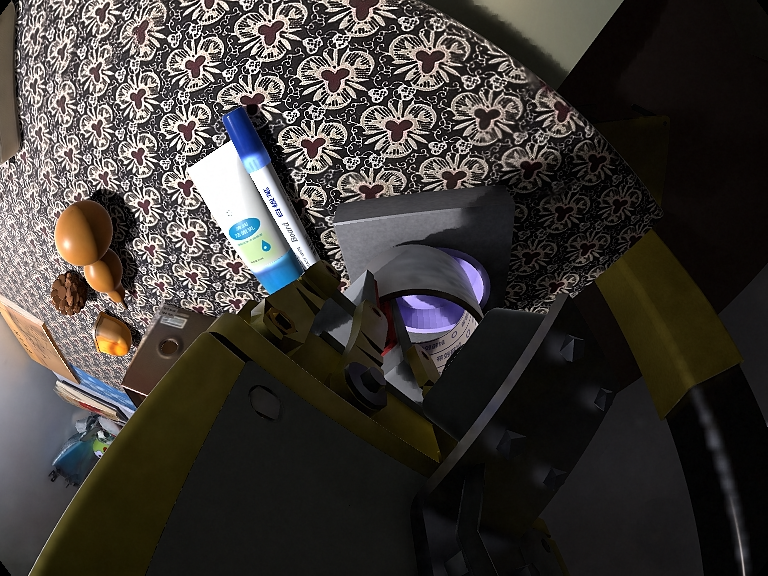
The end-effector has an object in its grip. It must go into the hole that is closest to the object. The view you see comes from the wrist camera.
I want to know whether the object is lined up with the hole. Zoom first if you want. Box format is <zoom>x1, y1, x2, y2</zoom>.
<zoom>290, 130, 550, 390</zoom>
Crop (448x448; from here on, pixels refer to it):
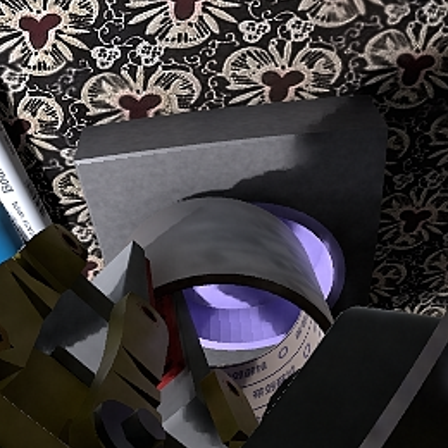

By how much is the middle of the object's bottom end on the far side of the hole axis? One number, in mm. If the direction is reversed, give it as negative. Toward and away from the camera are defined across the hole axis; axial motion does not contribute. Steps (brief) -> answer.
Leading end at (213, 291), hole at (243, 286)
Gap along the axis ≈ 18.5 mm
Pushed straight in, it lands at (211, 259)
Its miss has a component of 29.2 px towards the camera
Scale that way ≈ 1.69 px/mm
Offset = 29.2 / 1.69 = 17.3 mm
Answer: -17.3

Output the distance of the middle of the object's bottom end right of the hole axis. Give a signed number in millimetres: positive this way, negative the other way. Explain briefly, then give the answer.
Leading end at (213, 291), hole at (243, 286)
Gap along the axis ≈ 18.5 mm
Pushed straight in, it lands at (211, 259)
Its miss has a component of 28.9 px left
Scale that way ≈ 2.35 px/mm
Offset = 28.9 / 2.35 = 12.3 mm
Answer: -12.3

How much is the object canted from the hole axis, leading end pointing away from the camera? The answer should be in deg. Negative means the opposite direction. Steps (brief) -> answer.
If it were straight, the object would be seen about 46° from end-on
It's seen about 29° from end-on
Its rear end leans 46 - 29 = 17° towards the camera, so its leading end points away from the camera
Answer: 17

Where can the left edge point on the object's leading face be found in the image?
(114, 300)

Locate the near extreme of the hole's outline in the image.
(238, 213)

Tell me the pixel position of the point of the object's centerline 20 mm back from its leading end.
(214, 319)

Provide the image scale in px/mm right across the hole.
2.3

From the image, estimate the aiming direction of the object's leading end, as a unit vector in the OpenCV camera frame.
[0.07, -0.46, 0.89]

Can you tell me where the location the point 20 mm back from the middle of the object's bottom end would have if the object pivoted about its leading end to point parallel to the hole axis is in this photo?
(216, 331)
